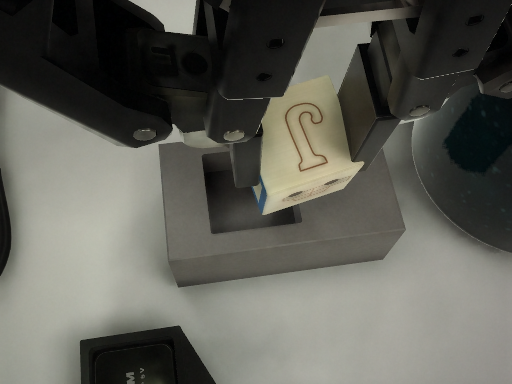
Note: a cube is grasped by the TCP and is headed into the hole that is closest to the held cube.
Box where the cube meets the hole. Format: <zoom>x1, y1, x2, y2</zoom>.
<zoom>150, 40, 440, 330</zoom>
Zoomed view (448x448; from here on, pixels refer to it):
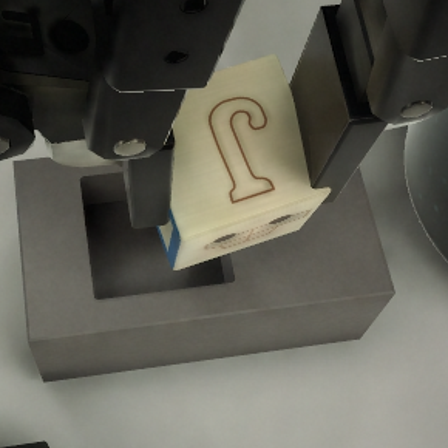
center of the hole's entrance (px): (155, 228)
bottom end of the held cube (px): (214, 189)
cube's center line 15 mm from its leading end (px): (221, 167)
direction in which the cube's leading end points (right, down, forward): [-0.04, 0.23, 0.97]
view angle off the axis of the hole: 25.9°
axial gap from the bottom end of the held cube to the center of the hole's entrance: 14.1 mm
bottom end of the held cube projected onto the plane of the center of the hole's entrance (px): (209, 217)

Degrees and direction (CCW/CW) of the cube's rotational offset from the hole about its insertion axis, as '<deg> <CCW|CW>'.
11.0 CCW

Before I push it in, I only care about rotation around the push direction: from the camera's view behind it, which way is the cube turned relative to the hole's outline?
Counterclockwise

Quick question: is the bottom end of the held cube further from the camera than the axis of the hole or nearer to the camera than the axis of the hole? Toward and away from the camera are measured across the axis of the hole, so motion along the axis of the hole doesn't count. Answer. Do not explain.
further

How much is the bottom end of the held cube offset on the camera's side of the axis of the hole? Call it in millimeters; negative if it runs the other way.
-4.1

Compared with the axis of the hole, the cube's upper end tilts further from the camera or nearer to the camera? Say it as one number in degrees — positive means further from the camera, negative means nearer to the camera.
-11.8

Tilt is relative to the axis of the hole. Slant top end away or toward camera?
away

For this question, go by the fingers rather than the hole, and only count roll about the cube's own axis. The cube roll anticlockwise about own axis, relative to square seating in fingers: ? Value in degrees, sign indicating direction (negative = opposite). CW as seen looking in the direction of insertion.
10.4
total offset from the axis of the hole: 12.9 mm
